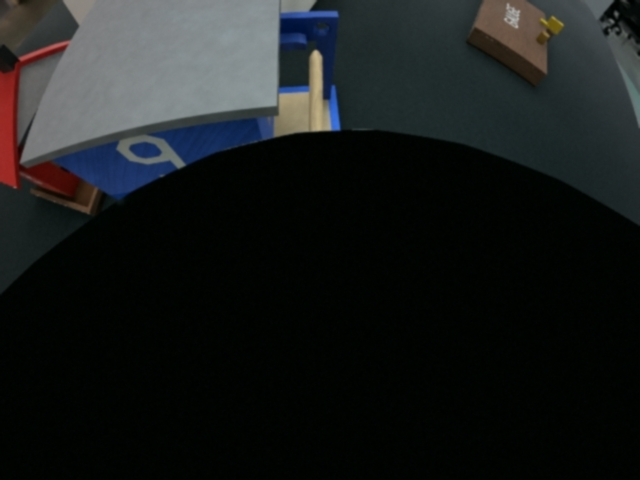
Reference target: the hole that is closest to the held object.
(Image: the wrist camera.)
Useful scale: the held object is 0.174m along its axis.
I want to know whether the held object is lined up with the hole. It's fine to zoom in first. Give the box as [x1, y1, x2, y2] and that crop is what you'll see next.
[270, 0, 380, 110]
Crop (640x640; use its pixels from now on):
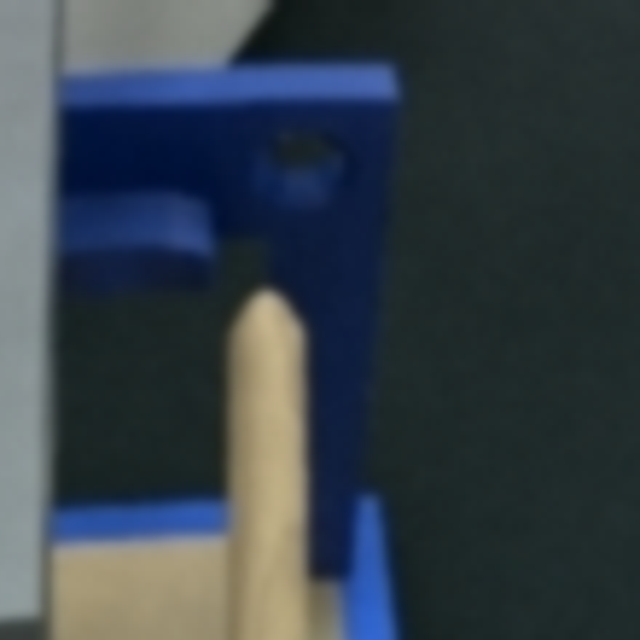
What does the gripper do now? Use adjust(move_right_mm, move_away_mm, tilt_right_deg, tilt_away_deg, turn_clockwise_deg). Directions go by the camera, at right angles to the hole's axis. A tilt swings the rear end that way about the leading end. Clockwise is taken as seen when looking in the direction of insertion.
adjust(5.7, 2.5, 4, -10, 0)
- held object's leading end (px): x=267, y=299
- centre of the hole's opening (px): x=303, y=170
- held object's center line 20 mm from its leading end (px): x=266, y=443
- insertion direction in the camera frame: [-0.06, -0.98, 0.18]
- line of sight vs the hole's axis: 38°
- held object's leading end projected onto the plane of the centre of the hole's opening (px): x=254, y=159
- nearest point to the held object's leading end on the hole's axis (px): x=319, y=310
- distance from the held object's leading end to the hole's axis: 0.0062 m
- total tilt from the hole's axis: 11°
